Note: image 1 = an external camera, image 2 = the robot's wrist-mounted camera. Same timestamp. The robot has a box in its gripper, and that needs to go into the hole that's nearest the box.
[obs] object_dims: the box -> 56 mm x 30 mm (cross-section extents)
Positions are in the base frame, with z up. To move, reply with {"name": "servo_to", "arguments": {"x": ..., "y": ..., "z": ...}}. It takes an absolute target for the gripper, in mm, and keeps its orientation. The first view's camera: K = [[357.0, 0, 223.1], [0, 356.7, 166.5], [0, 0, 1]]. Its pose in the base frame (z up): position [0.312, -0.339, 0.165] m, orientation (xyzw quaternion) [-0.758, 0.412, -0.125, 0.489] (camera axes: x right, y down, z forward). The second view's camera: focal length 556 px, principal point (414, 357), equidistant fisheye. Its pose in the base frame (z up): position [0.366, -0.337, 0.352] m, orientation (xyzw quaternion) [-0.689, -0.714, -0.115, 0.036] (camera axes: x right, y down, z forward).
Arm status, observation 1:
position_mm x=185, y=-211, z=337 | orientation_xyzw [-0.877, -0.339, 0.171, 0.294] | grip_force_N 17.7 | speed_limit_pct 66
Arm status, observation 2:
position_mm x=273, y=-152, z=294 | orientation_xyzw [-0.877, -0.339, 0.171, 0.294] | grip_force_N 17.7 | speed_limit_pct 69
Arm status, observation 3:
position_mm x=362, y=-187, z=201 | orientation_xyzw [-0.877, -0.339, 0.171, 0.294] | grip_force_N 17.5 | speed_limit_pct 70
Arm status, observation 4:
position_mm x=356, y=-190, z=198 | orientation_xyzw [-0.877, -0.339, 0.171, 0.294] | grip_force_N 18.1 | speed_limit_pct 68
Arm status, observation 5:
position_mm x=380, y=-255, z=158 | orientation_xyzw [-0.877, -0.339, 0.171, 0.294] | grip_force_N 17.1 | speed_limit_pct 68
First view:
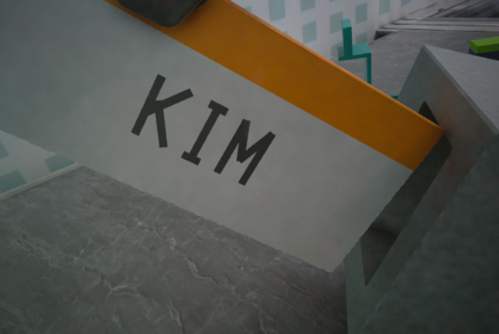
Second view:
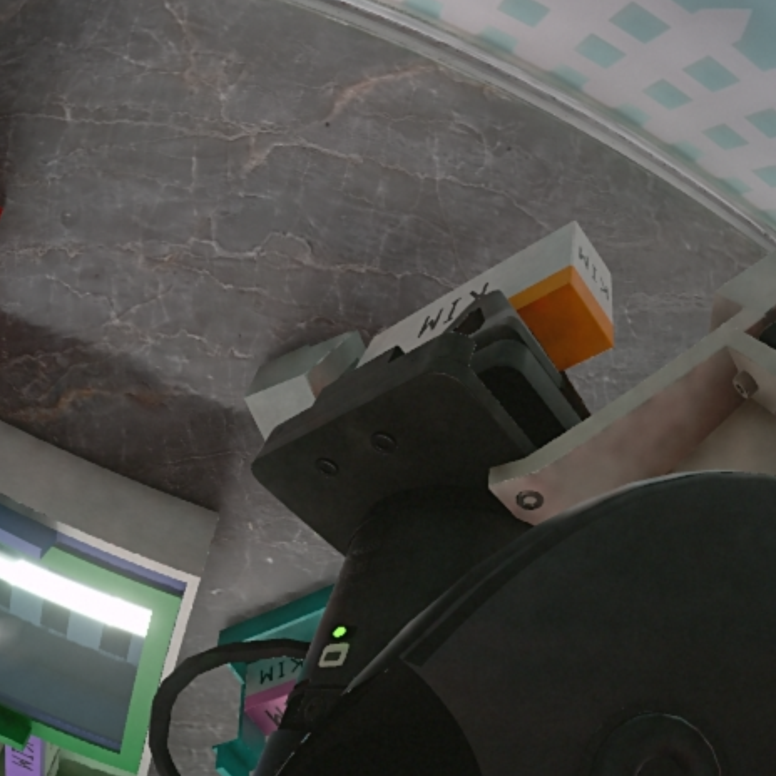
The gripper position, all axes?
x=380, y=-255, z=158
